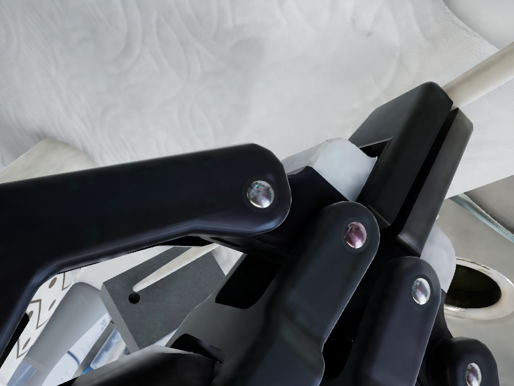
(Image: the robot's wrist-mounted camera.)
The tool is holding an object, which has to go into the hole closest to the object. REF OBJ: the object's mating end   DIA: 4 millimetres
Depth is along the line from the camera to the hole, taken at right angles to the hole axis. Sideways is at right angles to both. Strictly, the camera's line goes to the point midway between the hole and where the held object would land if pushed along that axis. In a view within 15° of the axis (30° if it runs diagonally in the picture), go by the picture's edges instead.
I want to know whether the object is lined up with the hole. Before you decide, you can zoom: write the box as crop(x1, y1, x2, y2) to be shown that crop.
crop(90, 230, 190, 330)
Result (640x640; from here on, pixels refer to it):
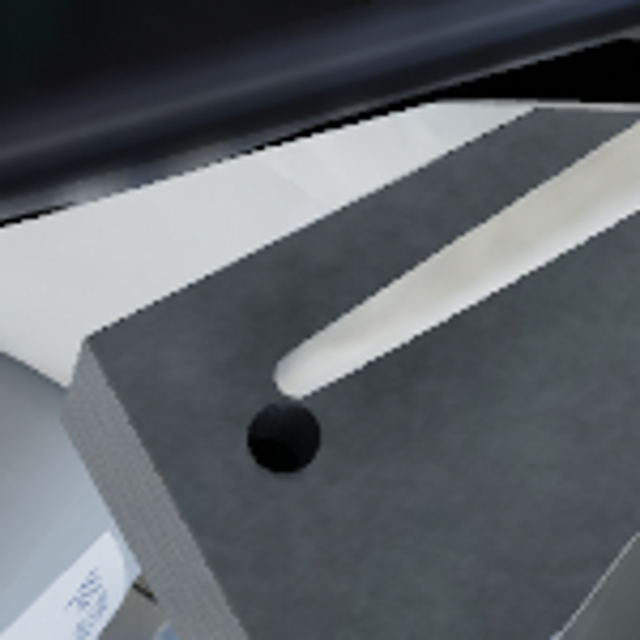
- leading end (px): [293, 377]
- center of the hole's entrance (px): [284, 437]
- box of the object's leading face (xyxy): [272, 355, 313, 399]
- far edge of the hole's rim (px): [302, 405]
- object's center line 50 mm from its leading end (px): [574, 205]
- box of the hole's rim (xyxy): [247, 401, 321, 473]
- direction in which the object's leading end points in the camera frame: [-0.58, 0.39, 0.71]
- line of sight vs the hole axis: 15.3°
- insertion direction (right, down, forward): [-0.37, 0.44, 0.82]
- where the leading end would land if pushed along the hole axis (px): [289, 383]
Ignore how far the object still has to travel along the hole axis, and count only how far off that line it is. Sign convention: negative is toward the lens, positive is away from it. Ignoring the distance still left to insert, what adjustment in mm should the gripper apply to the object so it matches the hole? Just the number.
-4.0
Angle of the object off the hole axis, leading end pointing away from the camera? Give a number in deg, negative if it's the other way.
-5.8
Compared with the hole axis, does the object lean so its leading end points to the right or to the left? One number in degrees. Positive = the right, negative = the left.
-12.8
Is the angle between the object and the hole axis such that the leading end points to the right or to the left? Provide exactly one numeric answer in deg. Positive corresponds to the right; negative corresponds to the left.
-12.8
